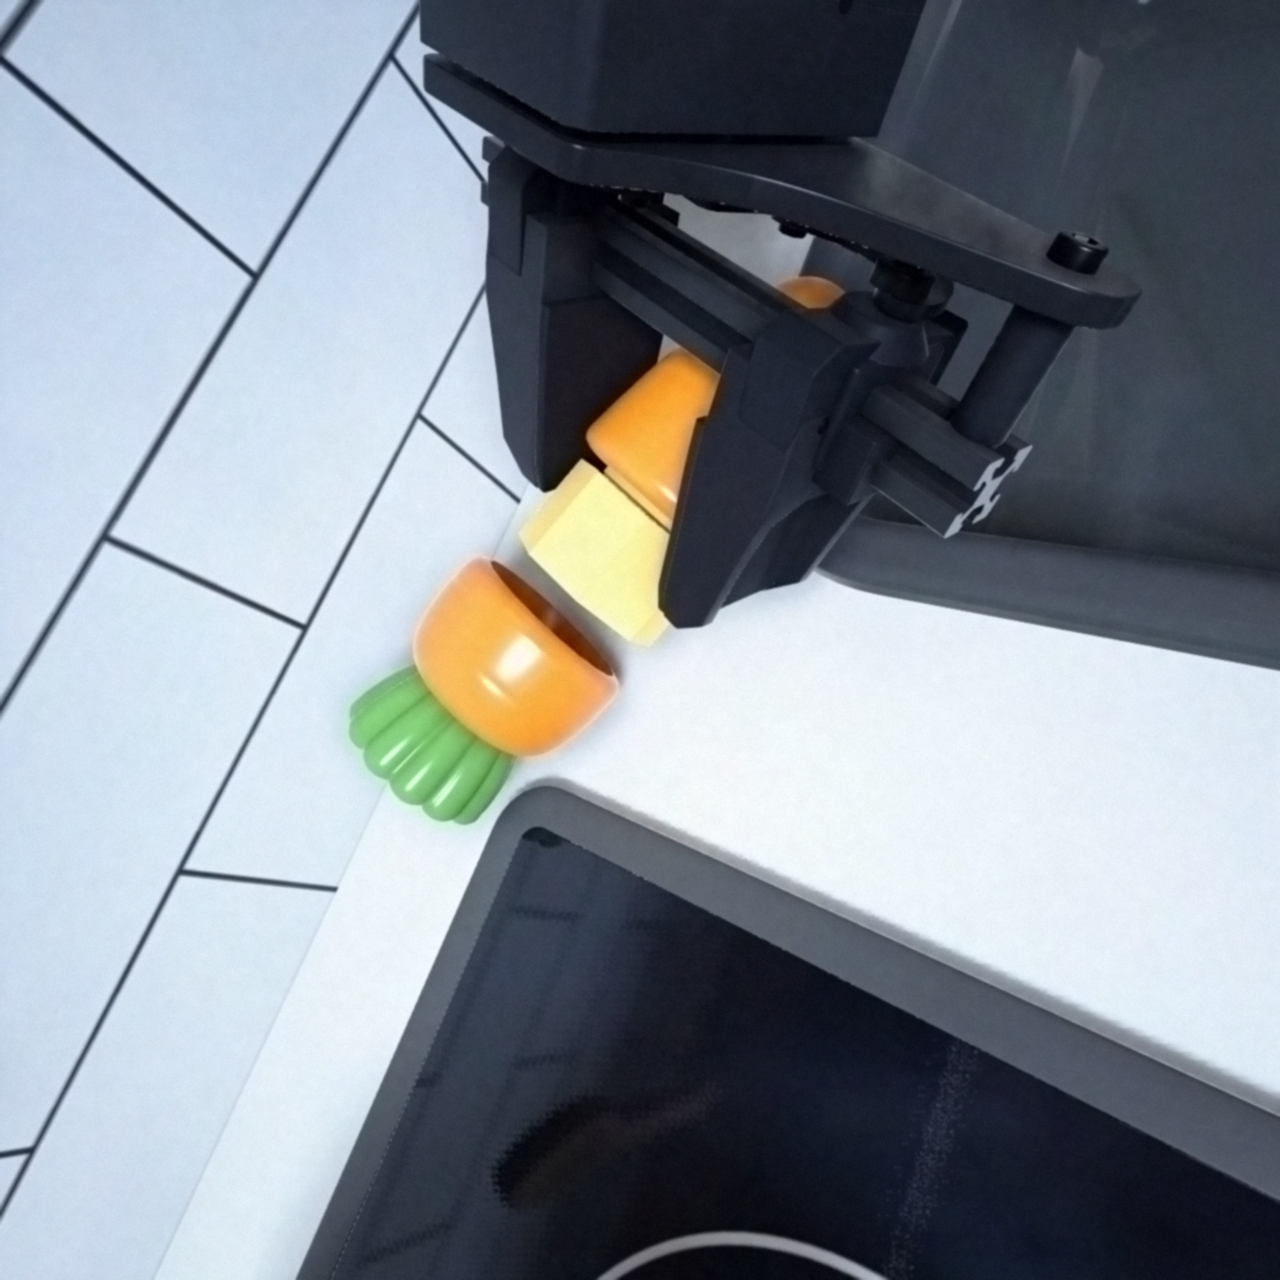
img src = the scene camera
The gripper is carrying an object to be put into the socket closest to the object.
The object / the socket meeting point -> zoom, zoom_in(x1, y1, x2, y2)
zoom_in(440, 390, 730, 680)
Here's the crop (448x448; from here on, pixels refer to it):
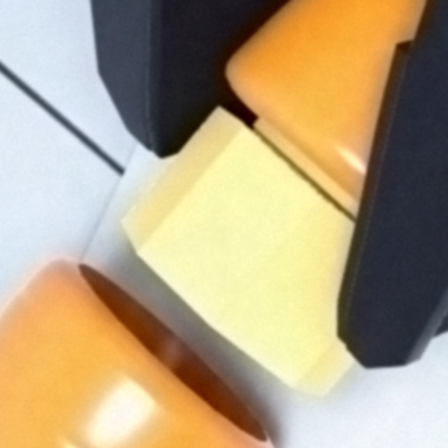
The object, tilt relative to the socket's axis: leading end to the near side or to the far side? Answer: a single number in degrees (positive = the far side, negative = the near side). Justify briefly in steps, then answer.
If it were straight, the object would be seen about 86° from end-on
It's seen about 82° from end-on
Its tail end leans 86 - 82 = 4° to the near side, so its leading end points to the far side
Answer: 4
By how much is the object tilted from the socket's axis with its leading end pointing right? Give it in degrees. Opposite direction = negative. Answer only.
3
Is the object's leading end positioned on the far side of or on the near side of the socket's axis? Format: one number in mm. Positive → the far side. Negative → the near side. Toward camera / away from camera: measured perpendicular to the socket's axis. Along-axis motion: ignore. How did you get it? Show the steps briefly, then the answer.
Leading end at [223, 310], socket at [175, 353]
Gap along the axis ≈ 7.8 mm
Pushed straight in, it lands at [178, 357]
Its miss has a component of 0.4 px to the near side
Scale that way ≈ 0.99 px/mm
Offset = 0.4 / 0.99 = 0.4 mm
Answer: -0.4
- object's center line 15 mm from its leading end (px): [306, 214]
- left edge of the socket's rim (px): [79, 263]
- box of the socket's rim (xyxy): [79, 264, 267, 443]
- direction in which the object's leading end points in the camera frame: [-0.66, 0.74, 0.14]
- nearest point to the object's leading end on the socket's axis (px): [220, 306]
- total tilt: 5°
